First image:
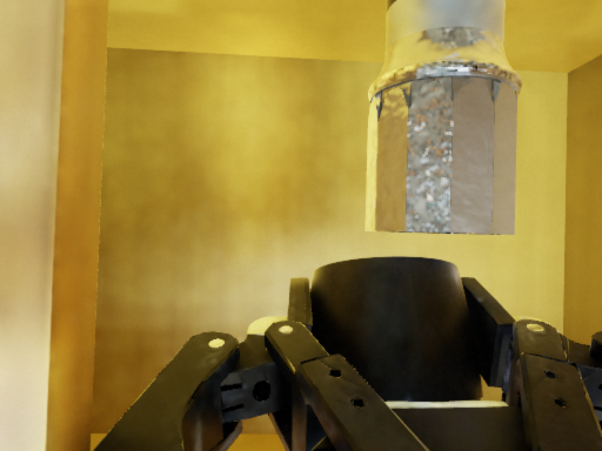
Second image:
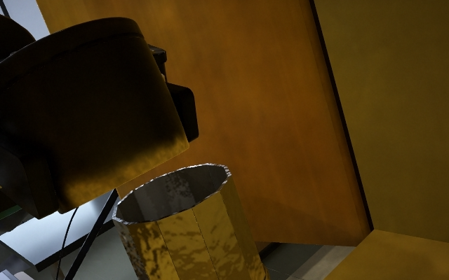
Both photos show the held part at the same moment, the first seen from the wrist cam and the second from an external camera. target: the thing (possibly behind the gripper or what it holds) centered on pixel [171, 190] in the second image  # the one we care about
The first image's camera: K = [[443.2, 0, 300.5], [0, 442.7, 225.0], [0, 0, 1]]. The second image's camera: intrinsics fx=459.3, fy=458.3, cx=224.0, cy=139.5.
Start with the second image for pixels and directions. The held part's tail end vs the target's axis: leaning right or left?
Left

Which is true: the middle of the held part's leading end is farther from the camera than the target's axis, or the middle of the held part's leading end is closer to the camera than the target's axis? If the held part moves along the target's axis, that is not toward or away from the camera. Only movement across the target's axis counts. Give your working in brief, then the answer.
The second image: leading end at (127, 180), target at (171, 190)
The first image: leading end at (383, 270), target at (436, 233)
Let g be the gap along the axis, d the offset away from the second image's camera, and s the offset to the right in the second image
s ≈ -13.8 mm
In the second image it looks 9.3 mm out along the axis: 0.95 g + 0.33 d + 0.01 s = 9.3
In the first image it looks -18.2 mm across the axis (right is positive): 0.72 d + 0.7 s = -18.2
Solving: g = 14.1 mm, d = -11.9 mm
=> Closer

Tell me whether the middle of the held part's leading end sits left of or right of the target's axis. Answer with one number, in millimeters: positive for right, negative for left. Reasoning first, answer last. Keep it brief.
Leading end at (127, 180), target at (171, 190)
Gap along the axis ≈ 14.1 mm
Pushed straight on, it lands at (141, 214)
Its miss has a component of 36.5 px left
Scale that way ≈ 2.65 px/mm
Offset = 36.5 / 2.65 = 13.8 mm
=> -13.8

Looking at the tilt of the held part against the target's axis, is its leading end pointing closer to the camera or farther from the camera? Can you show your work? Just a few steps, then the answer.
If it were straight, the held part would be seen about 74° from end-on
It's seen about 88° from end-on
Its tail end leans 88 - 74 = 14° farther from the camera, so its leading end points closer to the camera
=> Closer

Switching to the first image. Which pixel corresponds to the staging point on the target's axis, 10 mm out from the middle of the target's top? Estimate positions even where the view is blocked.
(436, 261)

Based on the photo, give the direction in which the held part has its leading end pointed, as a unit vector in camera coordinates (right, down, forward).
[-0.01, -0.96, 0.28]

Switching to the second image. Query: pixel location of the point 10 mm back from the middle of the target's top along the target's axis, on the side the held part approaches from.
(162, 168)

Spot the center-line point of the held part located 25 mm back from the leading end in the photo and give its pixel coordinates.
(95, 118)

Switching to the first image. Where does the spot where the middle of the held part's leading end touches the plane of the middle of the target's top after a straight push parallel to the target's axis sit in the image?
(384, 231)

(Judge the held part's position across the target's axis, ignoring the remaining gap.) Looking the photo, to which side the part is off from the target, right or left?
Left
